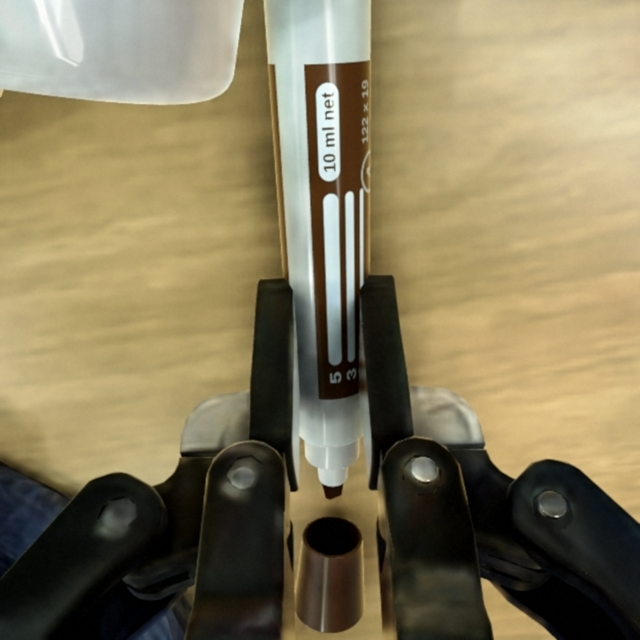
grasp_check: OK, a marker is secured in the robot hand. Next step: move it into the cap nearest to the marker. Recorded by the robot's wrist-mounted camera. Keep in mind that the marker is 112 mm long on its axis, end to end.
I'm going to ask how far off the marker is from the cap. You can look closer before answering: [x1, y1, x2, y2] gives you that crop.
[190, 350, 440, 600]
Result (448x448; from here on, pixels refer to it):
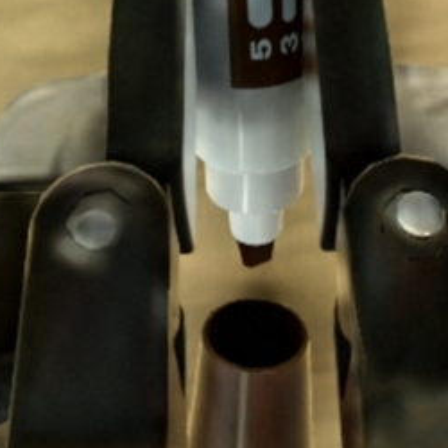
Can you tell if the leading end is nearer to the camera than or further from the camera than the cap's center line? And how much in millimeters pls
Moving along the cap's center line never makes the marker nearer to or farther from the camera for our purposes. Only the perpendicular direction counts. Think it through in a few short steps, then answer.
Leading end at (259, 266), cap at (255, 332)
Gap along the axis ≈ 14.7 mm
Pushed straight in, it lands at (255, 352)
Its miss has a component of 20.3 px nearer to the camera
Scale that way ≈ 4.99 px/mm
Offset = 20.3 / 4.99 = 4.1 mm
Final answer: 4.1 mm nearer
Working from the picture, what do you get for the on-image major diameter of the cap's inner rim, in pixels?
99
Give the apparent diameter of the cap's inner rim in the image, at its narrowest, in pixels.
67
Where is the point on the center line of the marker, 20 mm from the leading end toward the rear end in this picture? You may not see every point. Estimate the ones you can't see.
(255, 140)
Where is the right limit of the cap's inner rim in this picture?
(304, 335)
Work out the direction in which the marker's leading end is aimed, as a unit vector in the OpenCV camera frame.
[0.03, 0.91, 0.41]
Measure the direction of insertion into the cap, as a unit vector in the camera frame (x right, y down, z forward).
[-0.03, 0.92, 0.38]
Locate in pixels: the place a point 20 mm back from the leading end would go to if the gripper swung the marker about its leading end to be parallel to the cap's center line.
(266, 137)
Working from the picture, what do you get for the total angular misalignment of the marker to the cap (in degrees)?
4
